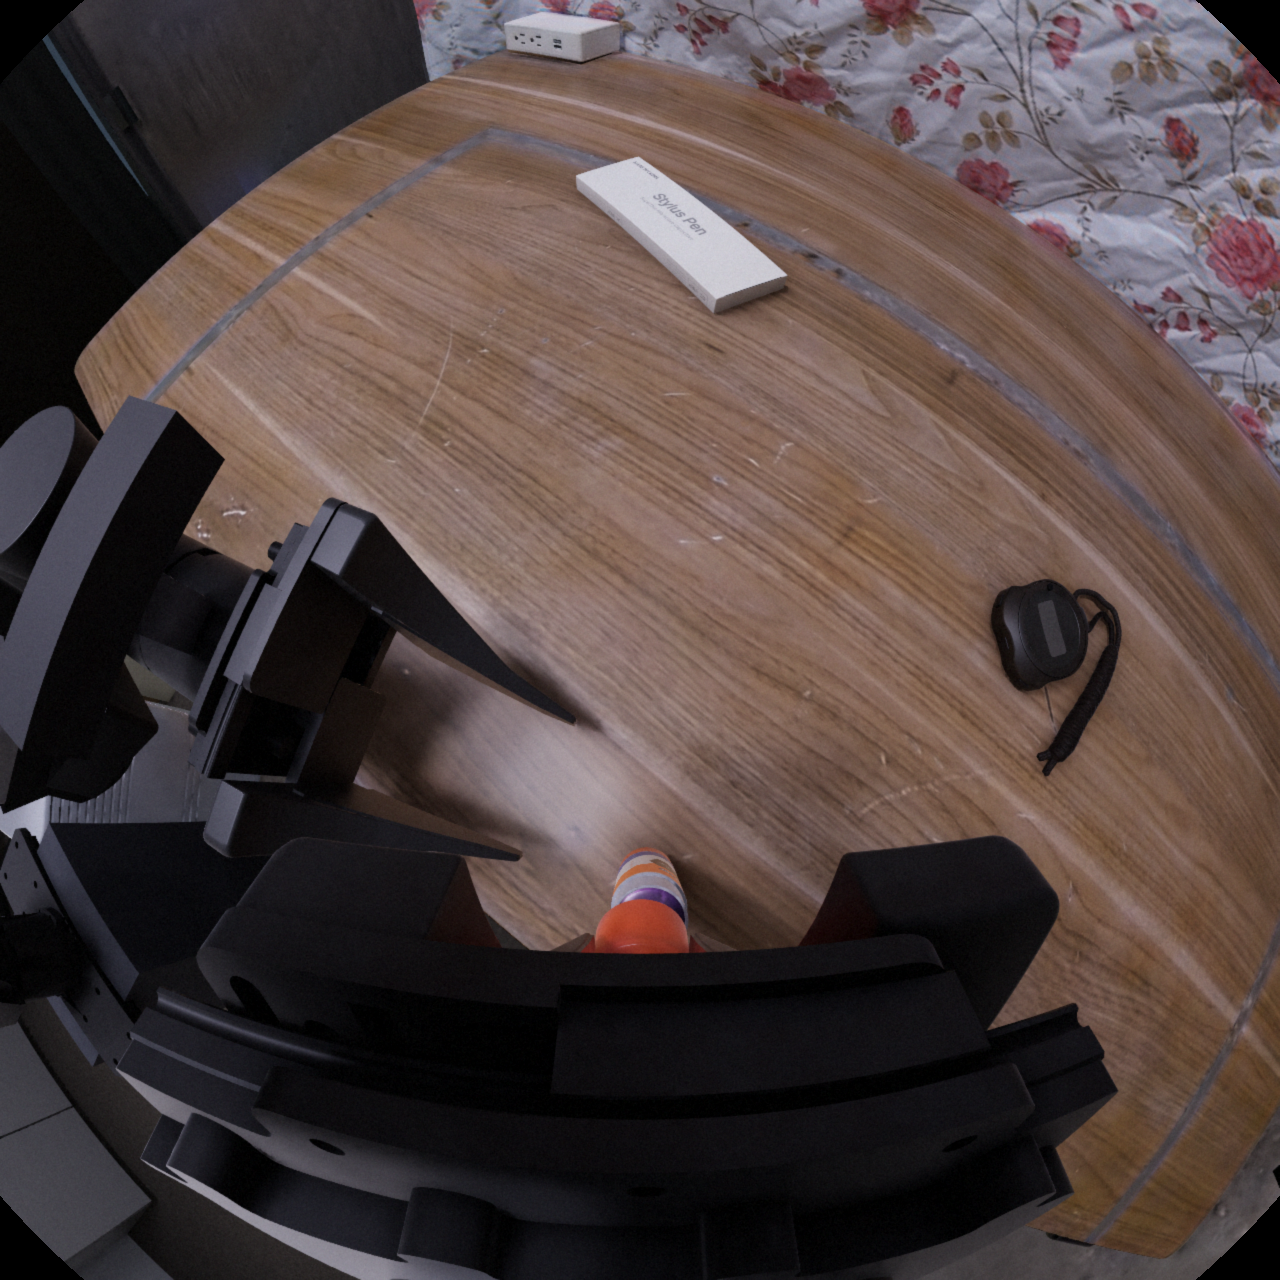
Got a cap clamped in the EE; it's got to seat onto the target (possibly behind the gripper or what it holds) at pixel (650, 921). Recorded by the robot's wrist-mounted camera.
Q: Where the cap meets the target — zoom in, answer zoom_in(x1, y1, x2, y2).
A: zoom_in(570, 860, 720, 1010)
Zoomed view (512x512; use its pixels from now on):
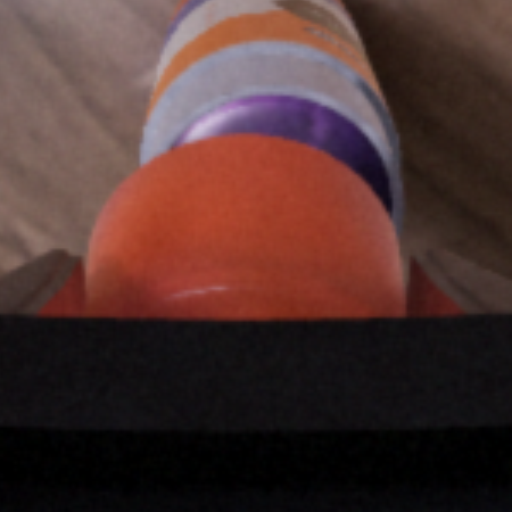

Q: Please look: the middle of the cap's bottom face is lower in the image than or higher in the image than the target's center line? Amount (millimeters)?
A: lower, 2.1 mm

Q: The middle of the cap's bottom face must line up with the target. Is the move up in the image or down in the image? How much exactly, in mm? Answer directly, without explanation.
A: up, 2.1 mm
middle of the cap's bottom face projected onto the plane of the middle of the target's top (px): (243, 230)
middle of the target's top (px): (273, 209)
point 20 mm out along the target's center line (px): (278, 265)
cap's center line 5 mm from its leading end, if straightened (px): (244, 283)
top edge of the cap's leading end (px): (244, 133)

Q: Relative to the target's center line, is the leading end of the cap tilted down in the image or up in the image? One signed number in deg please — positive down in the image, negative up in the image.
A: -13

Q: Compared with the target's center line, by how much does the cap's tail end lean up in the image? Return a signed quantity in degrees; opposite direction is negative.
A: -13
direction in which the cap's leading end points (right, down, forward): [-0.01, 0.00, 1.00]
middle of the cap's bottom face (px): (243, 268)
